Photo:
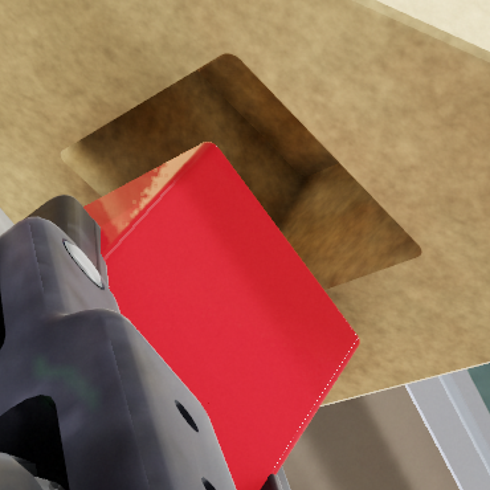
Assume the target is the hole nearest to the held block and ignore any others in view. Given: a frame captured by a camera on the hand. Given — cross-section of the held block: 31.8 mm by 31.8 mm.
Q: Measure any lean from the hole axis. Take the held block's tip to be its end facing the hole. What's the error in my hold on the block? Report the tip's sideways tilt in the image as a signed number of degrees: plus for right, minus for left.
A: 9°
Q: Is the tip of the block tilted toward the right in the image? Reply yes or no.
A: yes
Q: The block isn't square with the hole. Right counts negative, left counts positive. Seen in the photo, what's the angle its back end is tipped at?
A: 9°
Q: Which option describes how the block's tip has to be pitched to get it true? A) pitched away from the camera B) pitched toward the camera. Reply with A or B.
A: B
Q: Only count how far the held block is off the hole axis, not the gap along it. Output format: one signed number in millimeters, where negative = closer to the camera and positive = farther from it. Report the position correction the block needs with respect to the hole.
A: -7
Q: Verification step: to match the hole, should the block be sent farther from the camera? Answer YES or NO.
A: NO
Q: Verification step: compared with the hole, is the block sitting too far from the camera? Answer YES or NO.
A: YES
